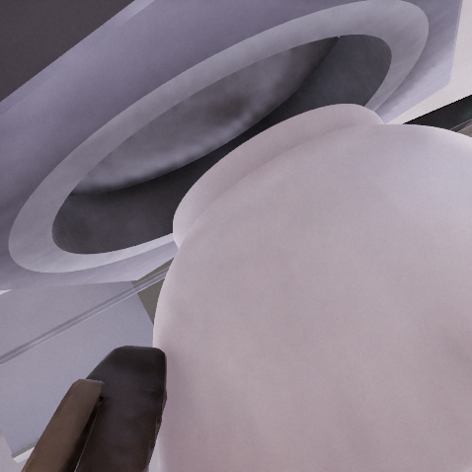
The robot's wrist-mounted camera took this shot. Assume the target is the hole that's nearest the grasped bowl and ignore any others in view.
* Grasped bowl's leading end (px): (275, 180)
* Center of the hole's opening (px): (227, 160)
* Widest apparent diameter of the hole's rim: 386 px
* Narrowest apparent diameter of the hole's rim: 115 px
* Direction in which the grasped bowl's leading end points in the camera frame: [-0.47, -0.83, 0.31]
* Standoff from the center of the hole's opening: 6.2 mm
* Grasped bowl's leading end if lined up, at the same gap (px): (241, 183)
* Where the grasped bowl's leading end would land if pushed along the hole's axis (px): (262, 159)
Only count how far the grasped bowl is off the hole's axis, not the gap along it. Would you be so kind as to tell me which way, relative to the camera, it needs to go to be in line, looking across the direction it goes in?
Toward the camera
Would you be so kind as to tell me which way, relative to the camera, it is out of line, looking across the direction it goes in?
Away from the camera
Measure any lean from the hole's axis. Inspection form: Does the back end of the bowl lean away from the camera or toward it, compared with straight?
The back end leans 8° toward the camera.
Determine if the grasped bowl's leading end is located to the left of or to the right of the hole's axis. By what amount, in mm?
7.2 mm right
